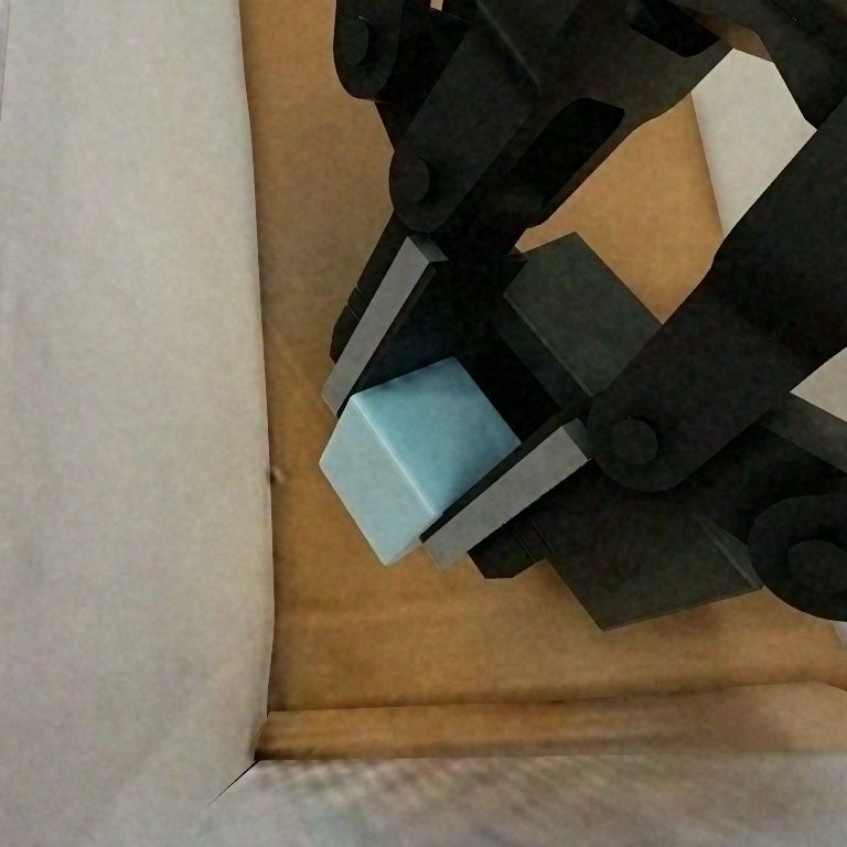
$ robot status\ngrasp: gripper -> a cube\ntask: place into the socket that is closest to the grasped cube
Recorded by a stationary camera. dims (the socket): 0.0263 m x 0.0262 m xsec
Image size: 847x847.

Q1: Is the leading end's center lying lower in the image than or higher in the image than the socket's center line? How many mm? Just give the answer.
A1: lower, 0.3 mm

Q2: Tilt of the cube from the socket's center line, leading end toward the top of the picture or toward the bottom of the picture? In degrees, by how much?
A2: down, 3 degrees

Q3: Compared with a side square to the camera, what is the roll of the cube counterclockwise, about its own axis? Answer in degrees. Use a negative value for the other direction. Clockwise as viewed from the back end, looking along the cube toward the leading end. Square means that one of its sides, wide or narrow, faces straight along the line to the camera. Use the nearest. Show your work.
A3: Across its leading end, its midline runs from (430, 389) to (502, 486)
Square to the camera, that would run from (437, 382) to (494, 491)
So it's rolled about 14° counterclockwise
Final answer: 14

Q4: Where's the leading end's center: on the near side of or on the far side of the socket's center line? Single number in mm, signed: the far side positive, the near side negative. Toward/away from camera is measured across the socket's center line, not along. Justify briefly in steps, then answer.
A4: Leading end at (465, 436), socket at (503, 412)
Gap along the axis ≈ 7.4 mm
Pushed straight in, it lands at (492, 420)
Its miss has a component of 13.9 px to the far side
Scale that way ≈ 3.01 px/mm
Offset = 13.9 / 3.01 = 4.6 mm
Final answer: 4.6

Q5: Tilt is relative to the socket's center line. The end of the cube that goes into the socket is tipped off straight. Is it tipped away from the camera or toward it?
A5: away

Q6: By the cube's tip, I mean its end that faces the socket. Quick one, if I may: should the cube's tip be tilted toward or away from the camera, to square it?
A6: Toward

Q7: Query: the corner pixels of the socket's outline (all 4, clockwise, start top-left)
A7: (487, 320), (582, 434), (516, 491), (442, 395)

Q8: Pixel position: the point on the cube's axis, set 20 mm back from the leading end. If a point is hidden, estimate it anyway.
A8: (386, 477)

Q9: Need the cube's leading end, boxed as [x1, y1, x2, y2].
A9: [409, 352, 536, 511]

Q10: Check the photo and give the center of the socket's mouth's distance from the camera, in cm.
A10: 10.9 cm

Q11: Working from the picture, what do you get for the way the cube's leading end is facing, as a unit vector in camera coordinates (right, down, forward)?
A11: [0.74, -0.34, 0.58]
